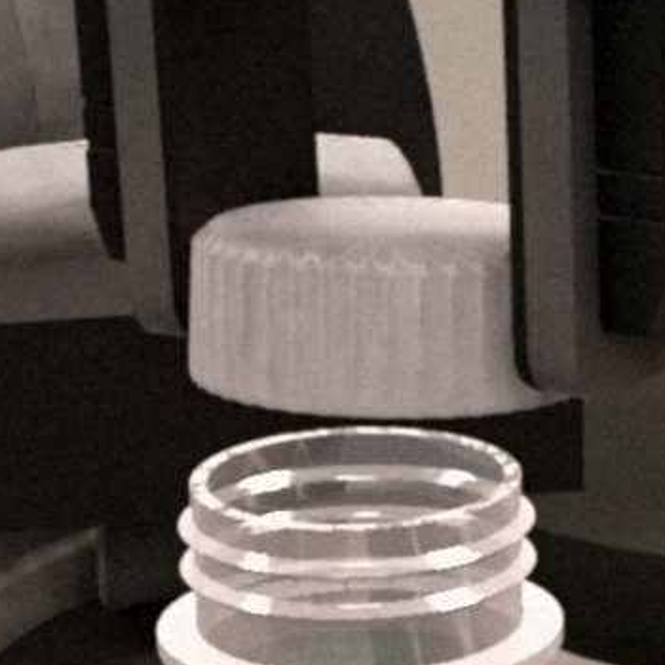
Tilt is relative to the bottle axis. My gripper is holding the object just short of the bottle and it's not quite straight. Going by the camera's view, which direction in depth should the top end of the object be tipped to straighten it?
Toward the camera

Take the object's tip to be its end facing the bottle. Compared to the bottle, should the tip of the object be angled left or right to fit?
Right.

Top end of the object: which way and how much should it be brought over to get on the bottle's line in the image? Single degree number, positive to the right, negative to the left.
-3°

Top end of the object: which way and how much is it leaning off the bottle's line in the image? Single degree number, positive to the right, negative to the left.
3°

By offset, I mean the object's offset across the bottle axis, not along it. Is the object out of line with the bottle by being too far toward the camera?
No

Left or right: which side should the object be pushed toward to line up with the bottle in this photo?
left

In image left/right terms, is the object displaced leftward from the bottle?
No

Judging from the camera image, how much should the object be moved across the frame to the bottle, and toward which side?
4 mm toward the left
